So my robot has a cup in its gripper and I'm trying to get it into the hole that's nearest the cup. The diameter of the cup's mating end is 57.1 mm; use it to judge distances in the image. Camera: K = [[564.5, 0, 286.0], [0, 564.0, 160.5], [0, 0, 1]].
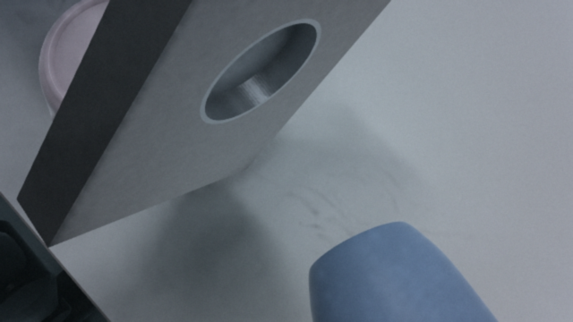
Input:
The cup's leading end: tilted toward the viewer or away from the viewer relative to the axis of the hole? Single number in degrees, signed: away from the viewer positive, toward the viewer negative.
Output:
14.0

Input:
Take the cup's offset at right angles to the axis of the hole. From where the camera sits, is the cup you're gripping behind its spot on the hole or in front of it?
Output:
Behind

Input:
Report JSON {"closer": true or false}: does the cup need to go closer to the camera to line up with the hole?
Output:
{"closer": true}

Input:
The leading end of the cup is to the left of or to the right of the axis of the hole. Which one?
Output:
Left

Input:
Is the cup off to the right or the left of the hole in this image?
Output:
The left
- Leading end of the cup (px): x=359, y=249
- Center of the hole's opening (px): x=262, y=74
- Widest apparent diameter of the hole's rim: 139 px
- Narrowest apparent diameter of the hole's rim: 50 px
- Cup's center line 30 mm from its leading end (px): x=392, y=316
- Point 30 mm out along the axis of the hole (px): x=303, y=124
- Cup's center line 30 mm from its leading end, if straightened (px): x=405, y=308
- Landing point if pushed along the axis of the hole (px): x=237, y=96
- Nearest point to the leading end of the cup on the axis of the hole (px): x=387, y=227
